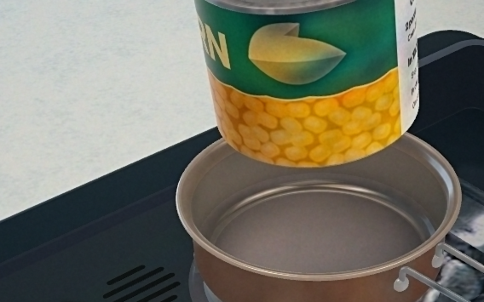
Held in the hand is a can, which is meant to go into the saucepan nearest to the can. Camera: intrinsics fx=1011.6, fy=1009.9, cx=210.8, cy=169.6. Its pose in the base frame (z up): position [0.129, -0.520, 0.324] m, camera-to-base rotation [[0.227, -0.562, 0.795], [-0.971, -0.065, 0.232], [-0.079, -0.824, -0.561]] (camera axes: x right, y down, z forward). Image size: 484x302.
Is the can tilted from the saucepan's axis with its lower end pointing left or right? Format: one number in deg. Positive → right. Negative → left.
4
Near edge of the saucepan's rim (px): x=319, y=273
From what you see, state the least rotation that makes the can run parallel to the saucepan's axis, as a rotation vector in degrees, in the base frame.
[4, 3, 0]
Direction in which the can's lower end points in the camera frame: [0.15, 0.79, 0.59]
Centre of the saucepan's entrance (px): x=317, y=187
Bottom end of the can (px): x=316, y=108
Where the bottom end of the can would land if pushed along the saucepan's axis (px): x=318, y=187
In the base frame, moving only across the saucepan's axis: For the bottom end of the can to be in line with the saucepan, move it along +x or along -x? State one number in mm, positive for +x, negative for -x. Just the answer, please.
-0.1
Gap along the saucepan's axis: 31.9 mm
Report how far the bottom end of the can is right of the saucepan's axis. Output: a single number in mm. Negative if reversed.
0.4
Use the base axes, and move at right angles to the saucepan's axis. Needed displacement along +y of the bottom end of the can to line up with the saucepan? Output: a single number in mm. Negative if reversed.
0.4
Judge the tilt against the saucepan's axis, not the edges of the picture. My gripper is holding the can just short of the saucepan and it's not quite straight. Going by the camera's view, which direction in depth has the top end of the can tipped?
Toward the camera
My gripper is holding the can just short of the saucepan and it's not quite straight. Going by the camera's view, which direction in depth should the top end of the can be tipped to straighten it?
Away from the camera
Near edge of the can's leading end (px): x=318, y=168
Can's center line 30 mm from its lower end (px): x=307, y=27
